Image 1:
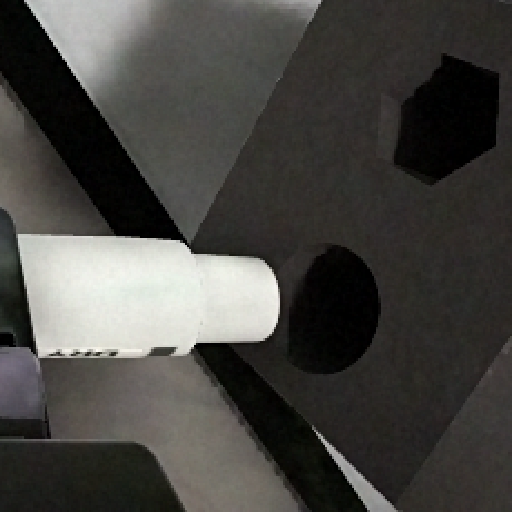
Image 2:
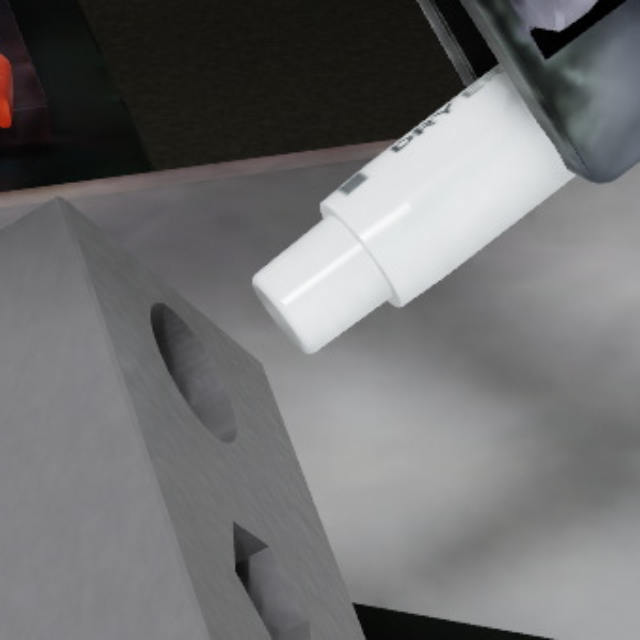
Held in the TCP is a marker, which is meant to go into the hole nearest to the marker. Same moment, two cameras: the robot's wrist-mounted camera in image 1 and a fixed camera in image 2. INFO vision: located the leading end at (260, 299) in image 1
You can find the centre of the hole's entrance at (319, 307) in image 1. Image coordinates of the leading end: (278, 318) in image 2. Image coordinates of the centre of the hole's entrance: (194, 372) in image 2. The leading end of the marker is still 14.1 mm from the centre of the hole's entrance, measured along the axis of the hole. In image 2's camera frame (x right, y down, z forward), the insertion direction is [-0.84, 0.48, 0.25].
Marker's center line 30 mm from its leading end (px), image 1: (79, 296)
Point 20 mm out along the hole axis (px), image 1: (233, 287)
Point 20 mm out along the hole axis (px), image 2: (319, 302)
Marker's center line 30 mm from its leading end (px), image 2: (451, 185)
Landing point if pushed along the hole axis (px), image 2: (190, 367)
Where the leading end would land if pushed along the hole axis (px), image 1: (320, 312)

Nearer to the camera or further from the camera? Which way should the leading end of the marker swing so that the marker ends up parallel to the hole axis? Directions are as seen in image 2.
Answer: Further

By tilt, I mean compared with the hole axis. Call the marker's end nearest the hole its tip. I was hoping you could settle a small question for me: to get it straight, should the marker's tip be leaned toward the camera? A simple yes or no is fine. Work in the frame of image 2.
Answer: No

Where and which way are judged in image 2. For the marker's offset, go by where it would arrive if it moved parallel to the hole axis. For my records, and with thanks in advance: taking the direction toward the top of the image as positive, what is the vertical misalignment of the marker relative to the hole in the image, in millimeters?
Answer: +1 mm

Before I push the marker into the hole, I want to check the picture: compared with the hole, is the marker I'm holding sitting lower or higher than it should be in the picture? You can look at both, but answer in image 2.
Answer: higher

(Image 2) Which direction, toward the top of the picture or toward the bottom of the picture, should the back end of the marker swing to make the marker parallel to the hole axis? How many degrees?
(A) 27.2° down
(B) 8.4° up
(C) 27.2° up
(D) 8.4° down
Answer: D

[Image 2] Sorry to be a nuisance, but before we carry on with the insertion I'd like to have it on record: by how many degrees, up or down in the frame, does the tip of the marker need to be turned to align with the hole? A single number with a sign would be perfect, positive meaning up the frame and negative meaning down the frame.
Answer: +8.4°
